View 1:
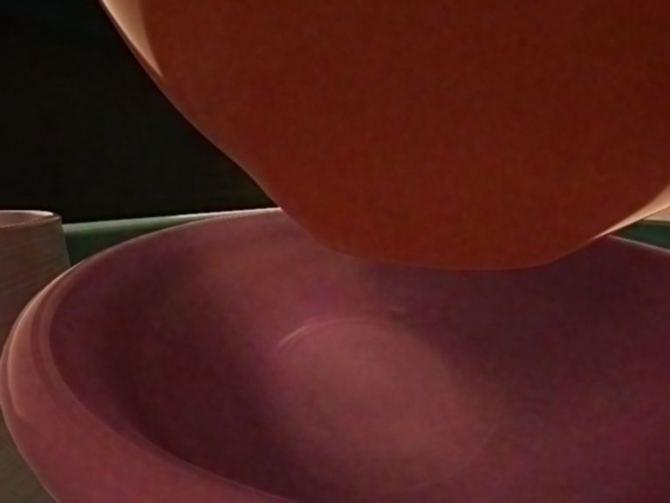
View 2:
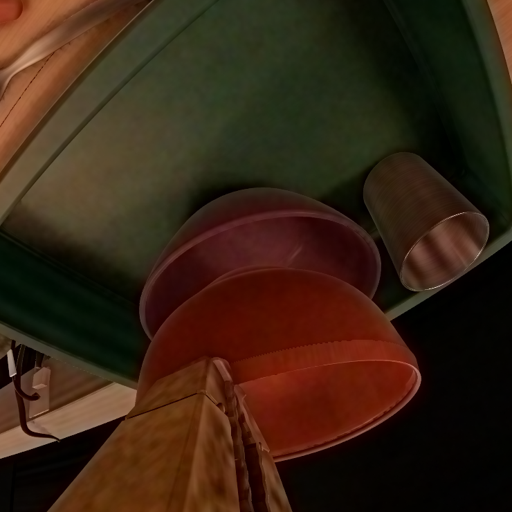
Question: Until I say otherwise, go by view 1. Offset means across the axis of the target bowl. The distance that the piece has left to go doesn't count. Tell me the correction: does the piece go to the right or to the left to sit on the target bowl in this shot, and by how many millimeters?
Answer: To the left, 14 millimeters

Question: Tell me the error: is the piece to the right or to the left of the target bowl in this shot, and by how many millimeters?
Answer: To the right, 14 millimeters

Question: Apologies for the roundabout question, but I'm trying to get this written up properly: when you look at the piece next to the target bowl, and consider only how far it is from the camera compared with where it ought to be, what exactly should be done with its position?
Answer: Move it farther from the camera

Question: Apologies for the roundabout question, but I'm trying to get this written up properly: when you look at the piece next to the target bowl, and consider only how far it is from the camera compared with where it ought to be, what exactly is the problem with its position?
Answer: It's too close to the camera
